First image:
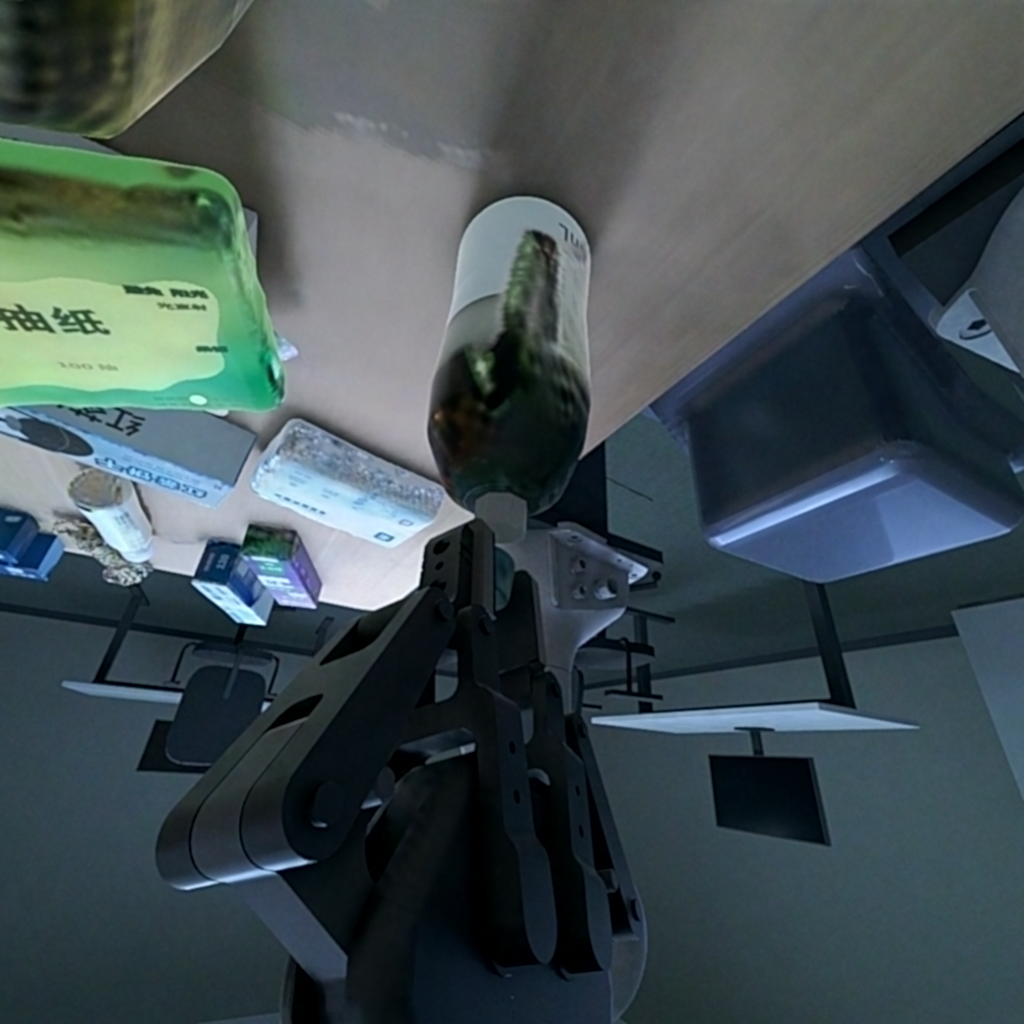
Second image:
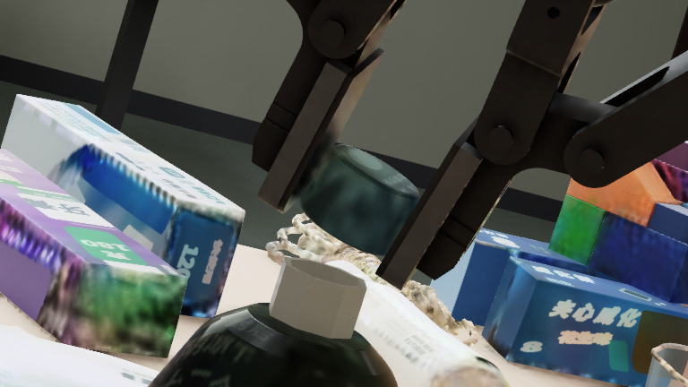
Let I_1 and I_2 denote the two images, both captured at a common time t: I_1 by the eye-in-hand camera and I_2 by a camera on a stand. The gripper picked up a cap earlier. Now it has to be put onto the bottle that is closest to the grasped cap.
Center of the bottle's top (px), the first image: (499, 533)
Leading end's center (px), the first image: (482, 560)
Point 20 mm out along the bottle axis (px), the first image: (494, 586)
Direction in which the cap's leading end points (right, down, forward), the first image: [0.15, -0.76, 0.64]
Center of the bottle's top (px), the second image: (325, 272)
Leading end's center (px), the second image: (343, 228)
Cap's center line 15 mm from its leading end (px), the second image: (376, 171)
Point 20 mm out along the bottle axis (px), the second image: (353, 186)
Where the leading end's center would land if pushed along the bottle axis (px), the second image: (330, 267)
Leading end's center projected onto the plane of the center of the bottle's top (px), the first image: (484, 537)
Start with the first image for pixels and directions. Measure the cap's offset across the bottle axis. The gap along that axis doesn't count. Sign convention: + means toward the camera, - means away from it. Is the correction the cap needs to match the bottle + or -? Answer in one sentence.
The correction is +.
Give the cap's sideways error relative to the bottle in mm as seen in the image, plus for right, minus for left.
-5.1 mm
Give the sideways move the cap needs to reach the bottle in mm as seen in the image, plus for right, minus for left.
+5.1 mm
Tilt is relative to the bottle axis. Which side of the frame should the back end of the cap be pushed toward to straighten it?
Right
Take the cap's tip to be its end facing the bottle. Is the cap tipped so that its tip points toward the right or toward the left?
Its tip points toward the right.
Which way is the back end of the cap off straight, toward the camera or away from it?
Toward the camera, by 11.5°.
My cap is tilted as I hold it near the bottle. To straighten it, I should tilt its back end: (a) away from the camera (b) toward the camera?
a
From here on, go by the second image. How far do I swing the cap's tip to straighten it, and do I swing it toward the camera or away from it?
3.9°, toward the camera
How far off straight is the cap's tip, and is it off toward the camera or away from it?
3.9°, away from the camera
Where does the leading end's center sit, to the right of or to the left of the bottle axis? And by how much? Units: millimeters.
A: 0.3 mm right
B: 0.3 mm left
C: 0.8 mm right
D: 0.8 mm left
C
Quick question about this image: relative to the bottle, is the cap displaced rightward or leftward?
It's displaced rightward.
